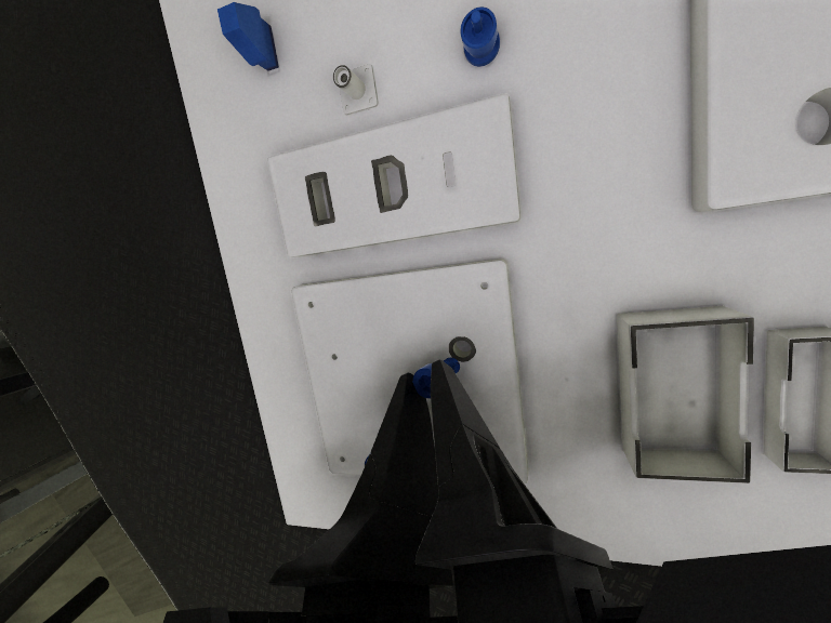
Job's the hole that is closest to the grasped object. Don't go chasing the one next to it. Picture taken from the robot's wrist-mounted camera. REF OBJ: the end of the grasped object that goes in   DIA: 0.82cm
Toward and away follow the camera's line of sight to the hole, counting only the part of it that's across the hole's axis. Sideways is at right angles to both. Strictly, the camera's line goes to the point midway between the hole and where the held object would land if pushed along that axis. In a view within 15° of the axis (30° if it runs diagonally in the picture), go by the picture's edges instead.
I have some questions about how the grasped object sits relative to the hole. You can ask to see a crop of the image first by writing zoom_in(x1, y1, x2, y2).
zoom_in(390, 310, 500, 420)
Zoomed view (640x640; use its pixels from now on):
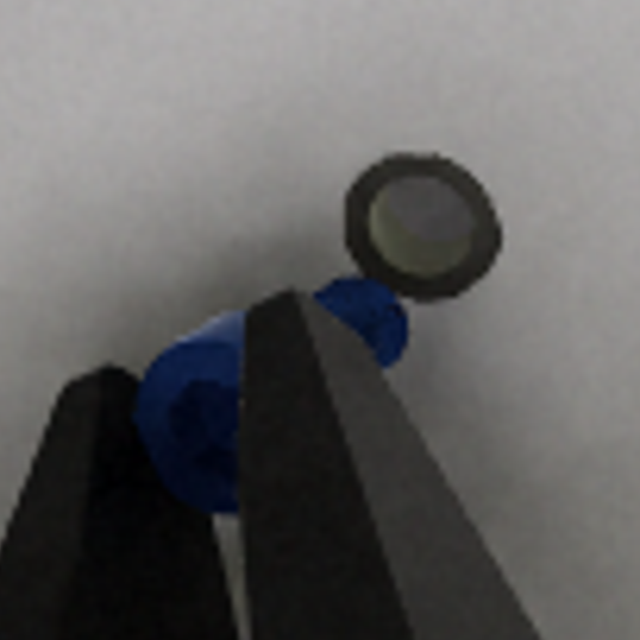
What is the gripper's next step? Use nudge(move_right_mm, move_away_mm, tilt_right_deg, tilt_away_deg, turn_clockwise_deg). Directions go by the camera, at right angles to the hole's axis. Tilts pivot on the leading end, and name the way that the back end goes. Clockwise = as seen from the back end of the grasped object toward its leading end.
nudge(0.8, -8.9, 12, -1, 0)
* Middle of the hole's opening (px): (420, 228)
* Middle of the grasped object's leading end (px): (362, 323)
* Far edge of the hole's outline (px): (397, 273)
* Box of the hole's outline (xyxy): [367, 175, 474, 280]
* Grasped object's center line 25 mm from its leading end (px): (231, 416)
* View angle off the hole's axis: 20.3°
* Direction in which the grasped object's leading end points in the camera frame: [0.46, -0.13, 0.88]
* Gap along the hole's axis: 2 mm
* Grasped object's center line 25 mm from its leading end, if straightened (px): (299, 450)
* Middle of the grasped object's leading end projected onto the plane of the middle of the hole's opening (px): (366, 314)
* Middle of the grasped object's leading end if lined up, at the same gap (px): (416, 236)
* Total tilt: 12.3°
